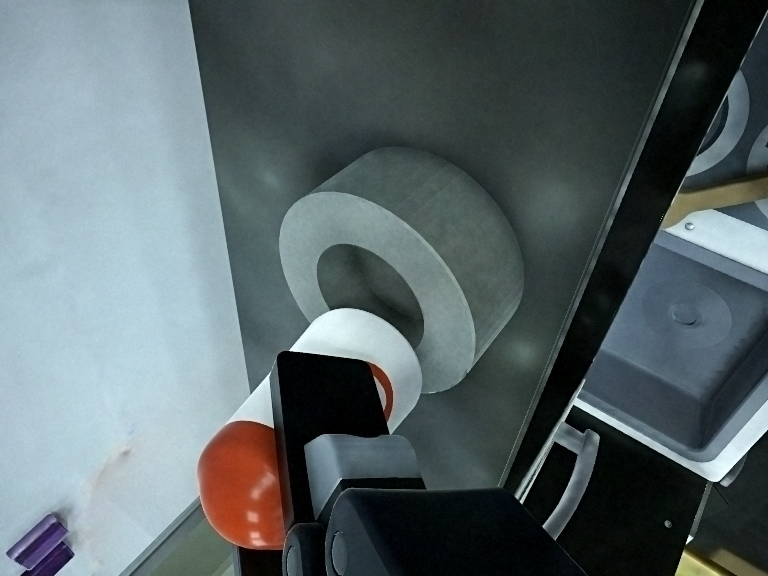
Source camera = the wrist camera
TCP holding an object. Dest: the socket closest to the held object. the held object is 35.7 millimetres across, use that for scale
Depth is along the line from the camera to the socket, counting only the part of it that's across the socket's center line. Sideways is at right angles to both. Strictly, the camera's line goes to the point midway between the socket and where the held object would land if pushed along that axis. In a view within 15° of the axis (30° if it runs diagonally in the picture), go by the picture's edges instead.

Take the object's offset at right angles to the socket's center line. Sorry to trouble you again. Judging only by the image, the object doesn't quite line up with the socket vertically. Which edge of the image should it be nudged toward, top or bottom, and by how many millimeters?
Top, 11 mm
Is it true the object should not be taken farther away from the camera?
Yes
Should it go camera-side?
Yes.
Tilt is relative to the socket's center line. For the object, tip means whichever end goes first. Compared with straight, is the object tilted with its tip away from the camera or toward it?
It's tilted with its tip away from the camera.
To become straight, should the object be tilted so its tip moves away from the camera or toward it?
It should be tilted so its tip moves toward the camera.
